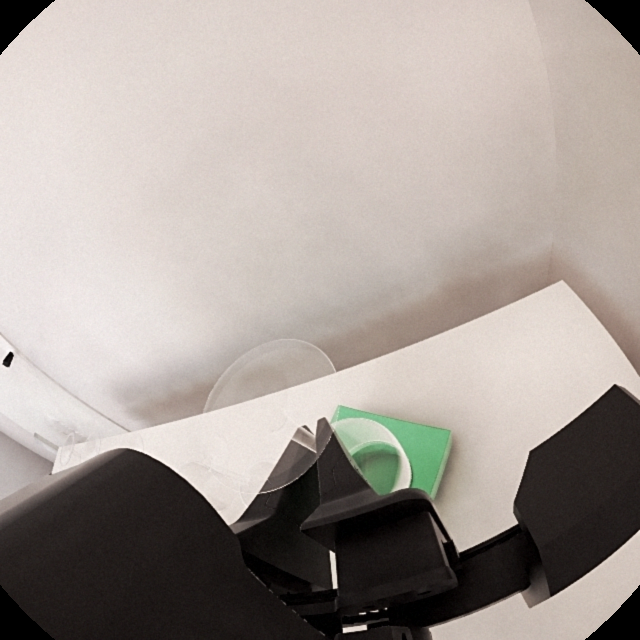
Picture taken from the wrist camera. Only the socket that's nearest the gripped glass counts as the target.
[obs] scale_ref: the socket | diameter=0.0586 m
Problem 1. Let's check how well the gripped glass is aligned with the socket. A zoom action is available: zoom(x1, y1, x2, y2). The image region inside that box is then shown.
zoom(270, 340, 570, 640)
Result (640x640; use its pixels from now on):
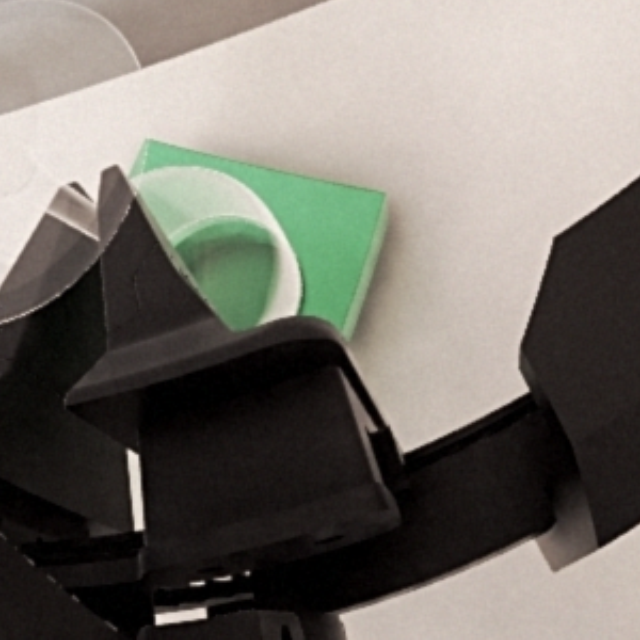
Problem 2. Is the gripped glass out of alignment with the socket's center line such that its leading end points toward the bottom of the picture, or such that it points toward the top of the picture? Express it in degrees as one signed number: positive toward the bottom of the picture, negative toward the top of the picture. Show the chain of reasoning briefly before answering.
Leading end at (220, 292)
50 mm back along its center line: (168, 263)
If it were straight, that would be at (170, 261)
The difference has a component of 2.2 px toward the bottom of the picture
At about 3.6 px/mm, that's 2.2 / 3.6 = 0.6 mm
Its tail end leans asin(0.6 / 50) = 1° that way, so its leading end points toward the top of the picture
Answer: -1
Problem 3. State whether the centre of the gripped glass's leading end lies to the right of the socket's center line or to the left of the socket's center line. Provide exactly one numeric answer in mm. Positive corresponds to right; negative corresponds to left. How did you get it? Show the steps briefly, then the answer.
Leading end at (220, 292), socket at (225, 296)
Gap along the axis ≈ 23.7 mm
Pushed straight in, it lands at (237, 302)
Its miss has a component of 11.5 px right
Scale that way ≈ 2.69 px/mm
Offset = 11.5 / 2.69 = 4.3 mm
Answer: 4.3
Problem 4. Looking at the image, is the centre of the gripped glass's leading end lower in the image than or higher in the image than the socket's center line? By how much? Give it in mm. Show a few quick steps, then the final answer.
Leading end at (220, 292), socket at (225, 296)
Gap along the axis ≈ 23.7 mm
Pushed straight in, it lands at (237, 302)
Its miss has a component of 7.9 px toward the bottom of the picture
Scale that way ≈ 2.57 px/mm
Offset = 7.9 / 2.57 = 3.1 mm
Answer: Lower, 3.1 mm
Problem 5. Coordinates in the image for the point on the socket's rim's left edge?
(150, 305)
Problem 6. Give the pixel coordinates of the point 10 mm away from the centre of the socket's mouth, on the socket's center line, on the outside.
(218, 291)
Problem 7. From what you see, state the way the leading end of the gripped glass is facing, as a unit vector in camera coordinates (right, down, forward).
[0.43, 0.61, 0.67]
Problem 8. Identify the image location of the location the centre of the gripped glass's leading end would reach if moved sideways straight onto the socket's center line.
(207, 285)
